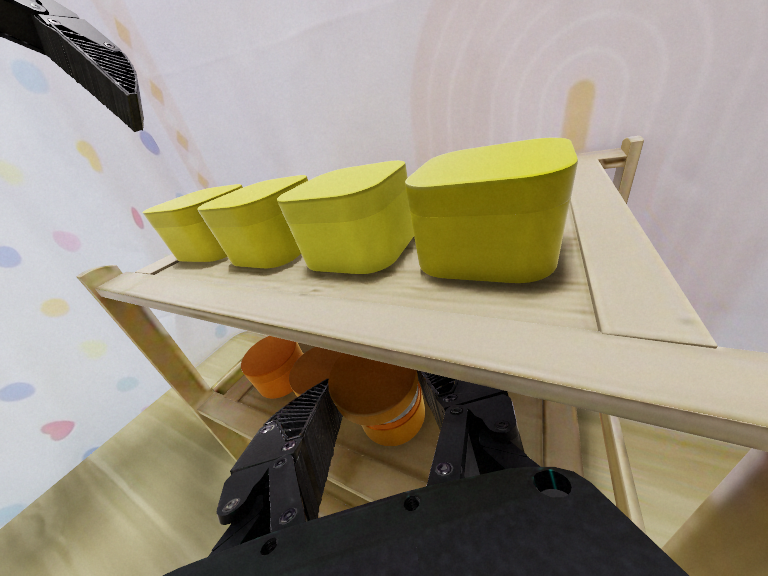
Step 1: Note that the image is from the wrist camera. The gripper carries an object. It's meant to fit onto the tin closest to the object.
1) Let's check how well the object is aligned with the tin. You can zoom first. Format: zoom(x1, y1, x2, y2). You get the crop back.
zoom(310, 280, 550, 520)
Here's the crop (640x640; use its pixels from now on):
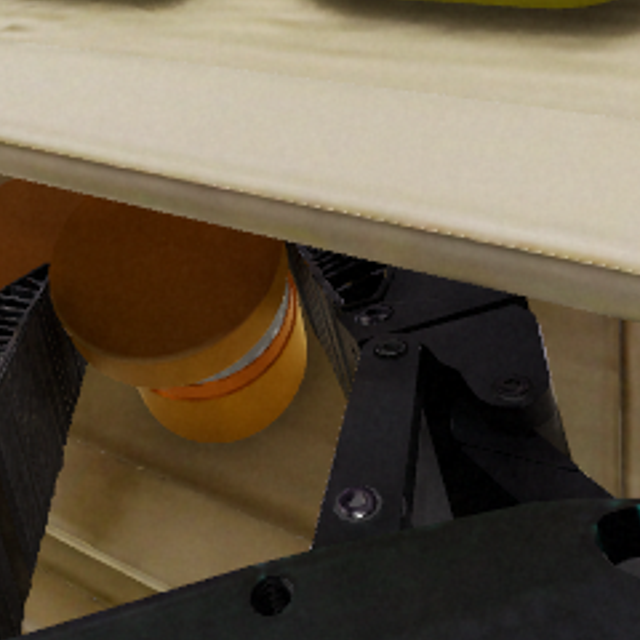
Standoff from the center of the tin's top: 32.9 mm
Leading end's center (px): (174, 272)
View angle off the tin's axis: 37°
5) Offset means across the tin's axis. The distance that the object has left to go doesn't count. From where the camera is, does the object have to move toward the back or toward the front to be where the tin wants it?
back
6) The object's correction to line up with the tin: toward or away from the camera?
Away
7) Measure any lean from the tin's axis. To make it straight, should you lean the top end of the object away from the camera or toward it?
away
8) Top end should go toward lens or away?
away
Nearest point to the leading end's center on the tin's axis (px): (171, 213)
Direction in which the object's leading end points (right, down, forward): [0.21, 0.79, 0.58]
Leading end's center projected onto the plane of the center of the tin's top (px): (204, 352)
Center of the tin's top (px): (199, 293)
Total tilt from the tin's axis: 2°
